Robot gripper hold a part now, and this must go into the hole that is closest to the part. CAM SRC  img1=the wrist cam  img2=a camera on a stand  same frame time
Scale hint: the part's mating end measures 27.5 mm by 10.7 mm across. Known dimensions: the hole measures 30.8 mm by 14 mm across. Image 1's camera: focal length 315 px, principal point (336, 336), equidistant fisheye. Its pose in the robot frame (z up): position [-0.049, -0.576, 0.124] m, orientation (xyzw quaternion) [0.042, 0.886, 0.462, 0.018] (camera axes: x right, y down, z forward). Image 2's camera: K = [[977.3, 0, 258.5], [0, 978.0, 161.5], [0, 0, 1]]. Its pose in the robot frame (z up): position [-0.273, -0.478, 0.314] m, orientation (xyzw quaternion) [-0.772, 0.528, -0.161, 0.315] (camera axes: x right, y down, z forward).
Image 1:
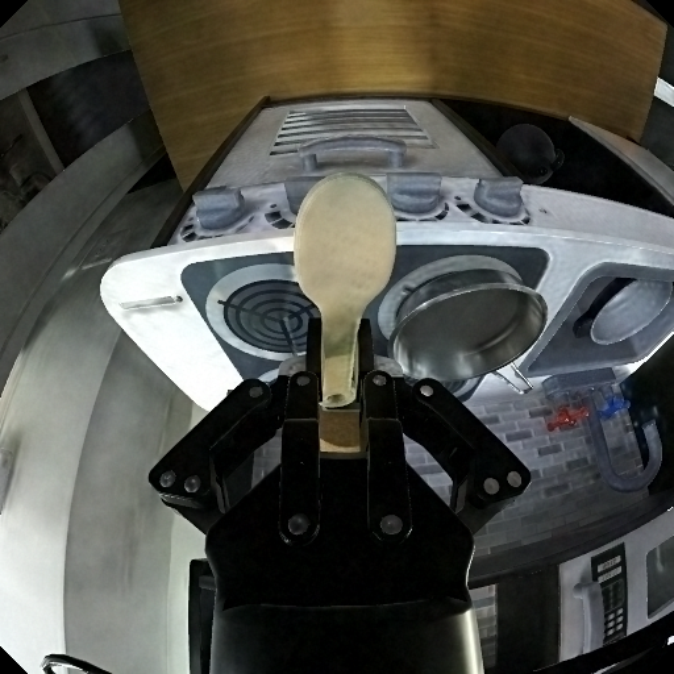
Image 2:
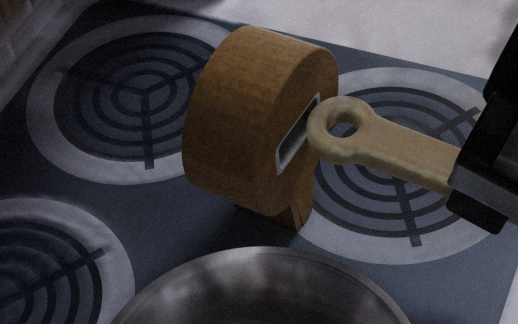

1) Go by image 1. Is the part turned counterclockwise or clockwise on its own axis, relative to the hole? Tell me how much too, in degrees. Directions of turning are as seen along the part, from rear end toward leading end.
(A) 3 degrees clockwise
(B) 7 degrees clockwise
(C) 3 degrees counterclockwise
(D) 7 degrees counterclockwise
D

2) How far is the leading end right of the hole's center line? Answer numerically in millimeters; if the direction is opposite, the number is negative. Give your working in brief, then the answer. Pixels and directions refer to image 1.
Leading end at (335, 401), hole at (347, 400)
Gap along the axis ≈ 0.8 mm
Pushed straight in, it lands at (335, 402)
Its miss has a component of 12.1 px left
Scale that way ≈ 1.41 px/mm
Offset = 12.1 / 1.41 = 8.6 mm
Answer: -8.6

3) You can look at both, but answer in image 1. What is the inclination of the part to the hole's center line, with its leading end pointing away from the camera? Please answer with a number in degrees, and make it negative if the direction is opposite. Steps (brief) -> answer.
If it were straight, the part would be seen about 23° from end-on
It's seen about 27° from end-on
Its rear end leans 27 - 23 = 4° farther from the camera, so its leading end points closer to the camera
Answer: -4

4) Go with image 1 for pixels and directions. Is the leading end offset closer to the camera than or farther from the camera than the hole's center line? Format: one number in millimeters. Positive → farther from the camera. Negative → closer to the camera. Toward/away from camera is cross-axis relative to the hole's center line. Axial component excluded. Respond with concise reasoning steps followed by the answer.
Image 1: leading end at (335, 401), hole at (347, 400)
Image 2: leading end at (311, 117), hole at (298, 133)
Let g be the gap along the axis, d the offset away from image 1's camera, and s the offset to the right in image 1
s ≈ -8.6 mm
In image 1 it looks -1.8 mm out along the axis: 0.4 g + 0.92 d + 0.04 s = -1.8
In image 2 it looks 2.4 mm out along the axis: 0.93 g + 0.26 d - 0.25 s = 2.4
Solving: g = 0.8 mm, d = -1.9 mm
Answer: -1.9

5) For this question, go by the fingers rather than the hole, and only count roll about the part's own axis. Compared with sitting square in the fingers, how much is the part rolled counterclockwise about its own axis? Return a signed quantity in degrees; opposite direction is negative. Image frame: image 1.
7

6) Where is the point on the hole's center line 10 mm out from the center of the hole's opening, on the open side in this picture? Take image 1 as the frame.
(348, 395)

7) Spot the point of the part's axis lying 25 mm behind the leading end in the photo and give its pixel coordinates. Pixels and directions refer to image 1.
(336, 383)

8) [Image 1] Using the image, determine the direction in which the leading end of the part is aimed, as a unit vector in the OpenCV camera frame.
[-0.04, 0.62, 0.78]

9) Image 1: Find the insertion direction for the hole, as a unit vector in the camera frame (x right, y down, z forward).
[-0.03, 0.57, 0.82]

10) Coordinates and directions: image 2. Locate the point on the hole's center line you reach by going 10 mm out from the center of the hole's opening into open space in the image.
(321, 141)

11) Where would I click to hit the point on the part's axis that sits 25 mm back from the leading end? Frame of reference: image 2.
(368, 140)

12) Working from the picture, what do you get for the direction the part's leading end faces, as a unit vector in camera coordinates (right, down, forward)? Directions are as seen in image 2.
[-0.86, -0.37, 0.34]

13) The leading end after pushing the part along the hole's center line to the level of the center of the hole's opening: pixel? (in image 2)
(309, 116)
